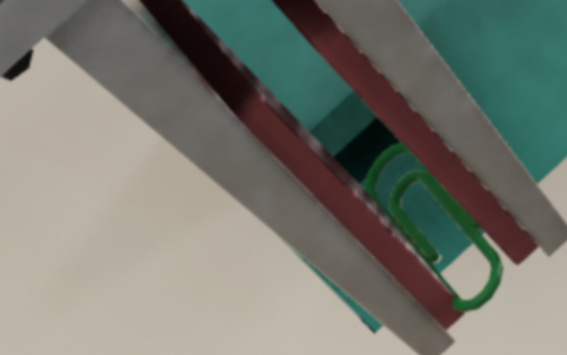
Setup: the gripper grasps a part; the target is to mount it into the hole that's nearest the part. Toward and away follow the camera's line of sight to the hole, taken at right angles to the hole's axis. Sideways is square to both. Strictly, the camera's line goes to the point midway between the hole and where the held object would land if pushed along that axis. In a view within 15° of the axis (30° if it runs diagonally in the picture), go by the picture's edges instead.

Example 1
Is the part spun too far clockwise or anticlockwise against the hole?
anticlockwise
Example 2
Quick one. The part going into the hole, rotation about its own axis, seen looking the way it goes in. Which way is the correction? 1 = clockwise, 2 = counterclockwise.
1
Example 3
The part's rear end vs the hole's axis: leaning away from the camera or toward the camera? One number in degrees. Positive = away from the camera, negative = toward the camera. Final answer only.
-2
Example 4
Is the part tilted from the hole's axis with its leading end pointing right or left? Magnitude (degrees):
right, 1 degree
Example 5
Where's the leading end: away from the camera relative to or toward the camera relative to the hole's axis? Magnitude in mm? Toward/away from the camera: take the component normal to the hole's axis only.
toward, 0.1 mm
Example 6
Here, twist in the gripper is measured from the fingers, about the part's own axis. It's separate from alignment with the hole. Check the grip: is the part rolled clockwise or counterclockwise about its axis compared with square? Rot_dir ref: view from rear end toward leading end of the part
counterclockwise
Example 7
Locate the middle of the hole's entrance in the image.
[355, 162]
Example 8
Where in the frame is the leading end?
[379, 159]
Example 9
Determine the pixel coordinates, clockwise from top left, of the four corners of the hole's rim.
[301, 187], [384, 110], [409, 137], [327, 213]
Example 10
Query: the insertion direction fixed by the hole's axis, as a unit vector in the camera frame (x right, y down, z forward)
[-0.40, -0.46, 0.79]
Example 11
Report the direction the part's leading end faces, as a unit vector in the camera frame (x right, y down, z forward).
[-0.38, -0.45, 0.81]
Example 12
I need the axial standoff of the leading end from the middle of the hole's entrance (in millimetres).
2.4 mm
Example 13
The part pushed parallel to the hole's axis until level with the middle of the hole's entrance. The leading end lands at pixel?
[370, 148]
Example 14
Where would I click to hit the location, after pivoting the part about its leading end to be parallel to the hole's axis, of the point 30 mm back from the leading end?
[500, 296]
